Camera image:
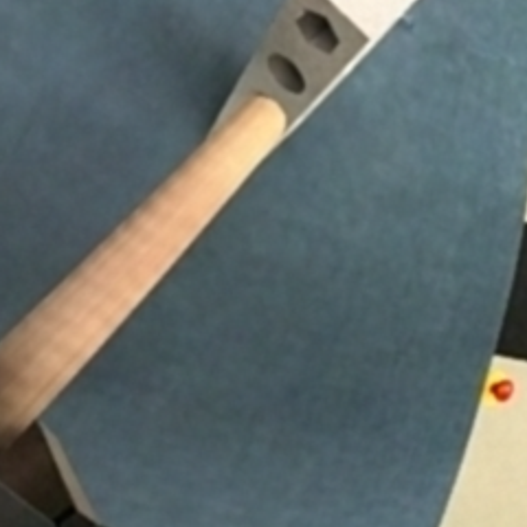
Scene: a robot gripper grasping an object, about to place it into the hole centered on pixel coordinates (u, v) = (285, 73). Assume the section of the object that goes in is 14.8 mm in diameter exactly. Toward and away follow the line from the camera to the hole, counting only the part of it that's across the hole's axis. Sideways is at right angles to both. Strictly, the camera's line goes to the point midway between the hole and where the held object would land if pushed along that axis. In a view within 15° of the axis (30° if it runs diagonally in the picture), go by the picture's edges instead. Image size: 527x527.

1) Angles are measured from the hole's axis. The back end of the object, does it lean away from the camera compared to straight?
No
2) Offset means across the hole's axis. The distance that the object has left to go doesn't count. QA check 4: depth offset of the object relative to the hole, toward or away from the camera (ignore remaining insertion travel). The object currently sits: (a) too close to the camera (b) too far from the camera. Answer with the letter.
a
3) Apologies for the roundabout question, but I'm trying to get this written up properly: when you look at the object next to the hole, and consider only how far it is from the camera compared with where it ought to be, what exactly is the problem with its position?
It's too close to the camera
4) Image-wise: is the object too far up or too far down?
Too far down
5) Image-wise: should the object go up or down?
Up
